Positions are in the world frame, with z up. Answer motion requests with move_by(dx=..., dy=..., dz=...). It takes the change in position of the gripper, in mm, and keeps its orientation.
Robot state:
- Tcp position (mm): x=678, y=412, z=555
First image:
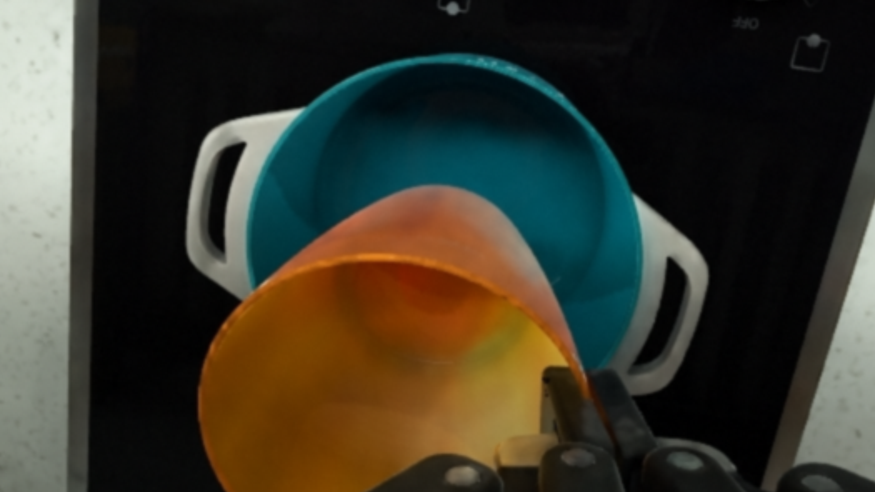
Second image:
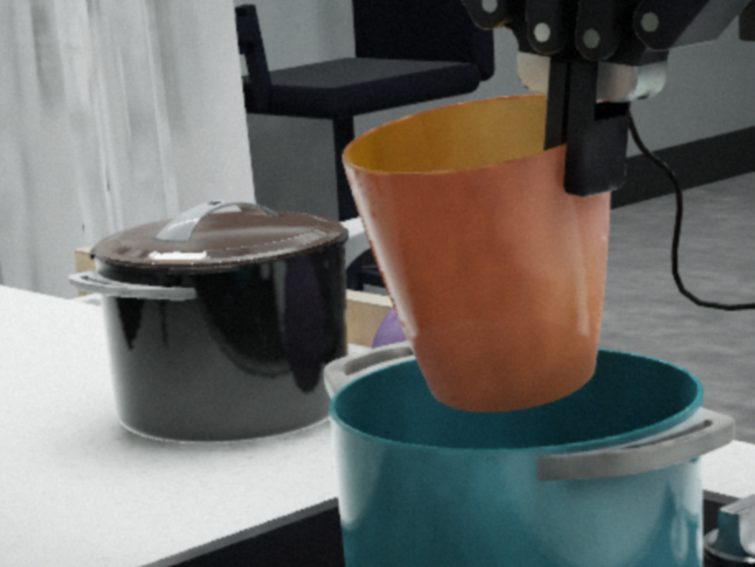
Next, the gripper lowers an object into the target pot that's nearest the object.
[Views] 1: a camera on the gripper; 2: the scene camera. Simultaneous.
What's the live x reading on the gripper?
678

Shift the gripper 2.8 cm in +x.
move_by(dx=28, dy=0, dz=0)
